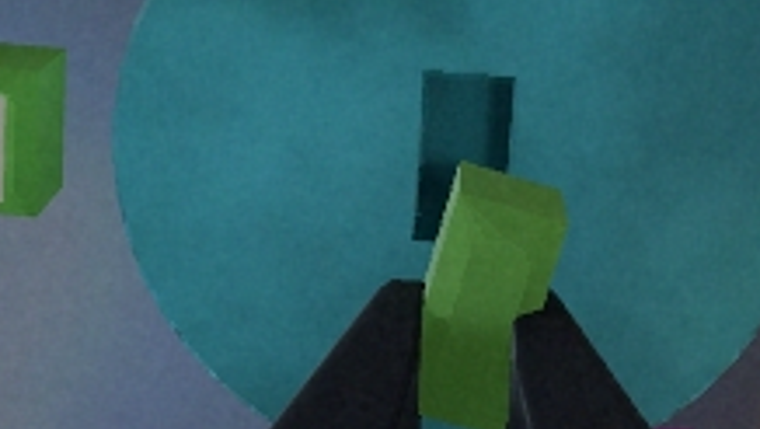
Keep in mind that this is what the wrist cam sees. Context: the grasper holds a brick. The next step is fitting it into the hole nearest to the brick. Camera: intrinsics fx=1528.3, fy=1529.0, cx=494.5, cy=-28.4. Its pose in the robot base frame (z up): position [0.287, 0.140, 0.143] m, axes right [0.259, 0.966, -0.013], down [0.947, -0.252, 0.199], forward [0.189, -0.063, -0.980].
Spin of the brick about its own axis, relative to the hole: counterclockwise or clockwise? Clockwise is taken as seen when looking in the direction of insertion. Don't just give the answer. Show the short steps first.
Across its leading end, its midline runs from (430, 260) to (530, 289)
Matched to the hole, that would run from (428, 271) to (532, 278)
So it's rolled about 12° clockwise
Answer: clockwise
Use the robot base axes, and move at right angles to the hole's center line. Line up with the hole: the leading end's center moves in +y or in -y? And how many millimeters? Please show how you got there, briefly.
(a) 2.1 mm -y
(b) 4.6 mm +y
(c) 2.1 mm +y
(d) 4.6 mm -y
Move right ≈ -2.2 mm, along [0.33, 0.94, 0.00]
Move away from the camera ≈ 0.2 mm, along [0.94, -0.33, 0.00]
y: -2.2 × 0.94 + 0.2 × -0.33 = -2.1 mm
Answer: a
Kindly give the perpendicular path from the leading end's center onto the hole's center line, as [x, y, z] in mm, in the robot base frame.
[-0.6, -2.2, 0.0]
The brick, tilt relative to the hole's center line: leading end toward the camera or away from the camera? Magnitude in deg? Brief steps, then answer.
If it were straight, the brick would be seen about 23° from end-on
It's seen about 17° from end-on
Its rear end leans 23 - 17 = 6° toward the camera, so its leading end points away from the camera
Answer: away, 6°
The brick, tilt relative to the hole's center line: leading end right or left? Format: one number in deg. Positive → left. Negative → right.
1
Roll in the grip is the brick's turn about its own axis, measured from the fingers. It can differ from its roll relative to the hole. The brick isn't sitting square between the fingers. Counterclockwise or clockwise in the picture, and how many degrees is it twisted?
Clockwise, 14°
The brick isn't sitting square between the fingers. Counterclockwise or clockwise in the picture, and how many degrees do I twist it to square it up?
Counterclockwise, 14°
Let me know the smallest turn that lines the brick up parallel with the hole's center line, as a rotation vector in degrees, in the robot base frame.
[3, 5, 0]
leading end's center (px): (480, 275)
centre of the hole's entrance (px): (463, 159)
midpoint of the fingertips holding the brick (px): (464, 347)
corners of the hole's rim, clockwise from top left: (423, 70), (516, 77), (502, 247), (411, 240)
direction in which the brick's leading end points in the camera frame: [-0.01, -0.10, 0.99]
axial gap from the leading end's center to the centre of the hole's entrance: 27.5 mm
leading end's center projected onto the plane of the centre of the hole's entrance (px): (487, 159)
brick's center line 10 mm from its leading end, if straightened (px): (477, 331)
